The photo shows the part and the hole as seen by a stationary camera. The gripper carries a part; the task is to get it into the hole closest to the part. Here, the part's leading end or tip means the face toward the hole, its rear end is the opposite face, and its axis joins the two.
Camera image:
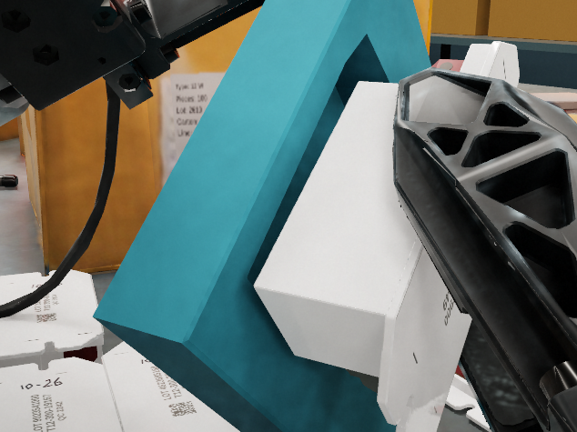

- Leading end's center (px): x=347, y=213
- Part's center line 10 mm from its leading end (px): x=392, y=220
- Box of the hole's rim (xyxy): [246, 15, 408, 364]
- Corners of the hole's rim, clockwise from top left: x=367, y=15, x=408, y=133, x=318, y=364, x=246, y=277
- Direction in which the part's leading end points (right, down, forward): [-0.87, -0.13, 0.47]
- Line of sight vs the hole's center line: 65 deg
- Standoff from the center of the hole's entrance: 4 mm
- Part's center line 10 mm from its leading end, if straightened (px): x=392, y=221
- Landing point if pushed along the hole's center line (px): x=330, y=211

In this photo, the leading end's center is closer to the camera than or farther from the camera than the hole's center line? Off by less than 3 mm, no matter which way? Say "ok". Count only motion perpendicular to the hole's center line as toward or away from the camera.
Closer

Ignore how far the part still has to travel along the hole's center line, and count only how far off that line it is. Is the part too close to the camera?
Yes.

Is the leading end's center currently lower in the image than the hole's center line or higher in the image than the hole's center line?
Lower

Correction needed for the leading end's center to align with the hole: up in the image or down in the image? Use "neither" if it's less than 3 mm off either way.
Up

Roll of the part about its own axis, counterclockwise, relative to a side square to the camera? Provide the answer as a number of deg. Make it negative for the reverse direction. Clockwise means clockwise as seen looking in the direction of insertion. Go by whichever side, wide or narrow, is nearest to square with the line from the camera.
-35

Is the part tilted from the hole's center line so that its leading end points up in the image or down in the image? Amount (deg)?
Down, 1 deg

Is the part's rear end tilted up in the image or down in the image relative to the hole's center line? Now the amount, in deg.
Up, 1 deg

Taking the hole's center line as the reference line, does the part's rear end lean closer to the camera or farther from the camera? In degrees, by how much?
0 deg

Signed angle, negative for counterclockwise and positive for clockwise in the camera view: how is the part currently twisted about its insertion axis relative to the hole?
6°

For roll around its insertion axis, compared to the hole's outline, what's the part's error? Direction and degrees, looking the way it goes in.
Clockwise 6°
